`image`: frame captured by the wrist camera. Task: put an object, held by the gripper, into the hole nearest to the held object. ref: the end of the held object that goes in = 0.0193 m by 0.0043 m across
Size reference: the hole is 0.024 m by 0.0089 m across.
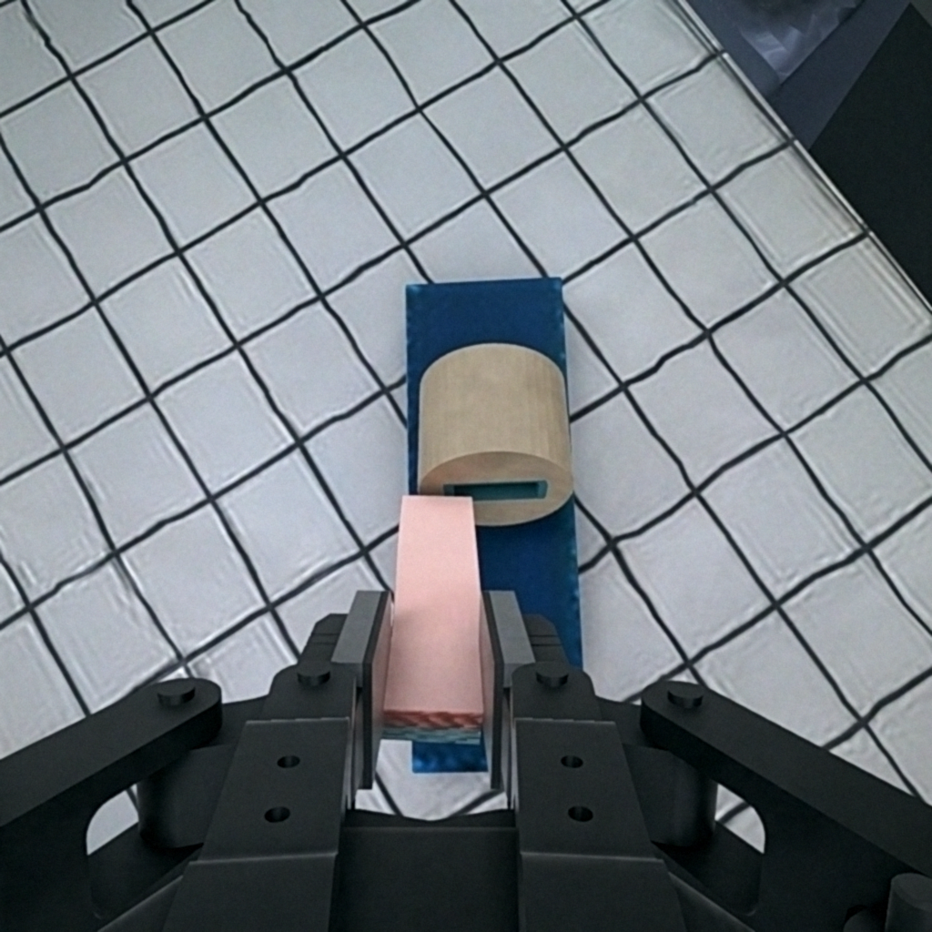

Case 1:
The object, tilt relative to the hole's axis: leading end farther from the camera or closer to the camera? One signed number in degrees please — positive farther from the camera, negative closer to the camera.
27.0

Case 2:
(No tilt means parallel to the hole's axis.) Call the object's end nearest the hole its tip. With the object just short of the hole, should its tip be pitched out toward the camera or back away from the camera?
Out toward the camera

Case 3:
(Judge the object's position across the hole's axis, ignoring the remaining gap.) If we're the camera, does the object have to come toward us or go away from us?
away from us

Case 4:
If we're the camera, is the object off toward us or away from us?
toward us

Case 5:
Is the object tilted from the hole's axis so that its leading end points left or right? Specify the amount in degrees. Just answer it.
0.9° left

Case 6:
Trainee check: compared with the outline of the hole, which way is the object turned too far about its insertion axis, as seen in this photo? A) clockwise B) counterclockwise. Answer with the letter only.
A

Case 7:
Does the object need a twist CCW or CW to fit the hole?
It needs a 5.5° twist CCW.

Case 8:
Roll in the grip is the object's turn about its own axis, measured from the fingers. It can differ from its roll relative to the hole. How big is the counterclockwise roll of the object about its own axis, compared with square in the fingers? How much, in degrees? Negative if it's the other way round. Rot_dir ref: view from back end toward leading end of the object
0.0

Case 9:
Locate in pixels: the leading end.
(437, 501)

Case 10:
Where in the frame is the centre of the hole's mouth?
(495, 491)

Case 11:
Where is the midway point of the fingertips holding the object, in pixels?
(434, 649)

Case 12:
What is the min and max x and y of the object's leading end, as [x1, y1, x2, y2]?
[402, 495, 472, 507]

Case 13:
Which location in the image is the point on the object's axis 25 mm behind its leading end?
(436, 559)

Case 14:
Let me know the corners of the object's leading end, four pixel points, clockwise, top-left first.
(402, 495), (472, 496), (471, 507), (402, 506)

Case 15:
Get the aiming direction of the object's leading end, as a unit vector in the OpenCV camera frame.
[-0.02, -0.53, 0.85]

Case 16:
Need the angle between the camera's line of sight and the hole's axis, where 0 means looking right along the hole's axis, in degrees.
61.2

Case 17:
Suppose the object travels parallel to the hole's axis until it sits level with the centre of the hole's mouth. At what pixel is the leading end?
(437, 490)

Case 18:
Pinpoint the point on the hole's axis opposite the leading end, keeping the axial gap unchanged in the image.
(496, 502)

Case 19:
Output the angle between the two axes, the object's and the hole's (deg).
27.0
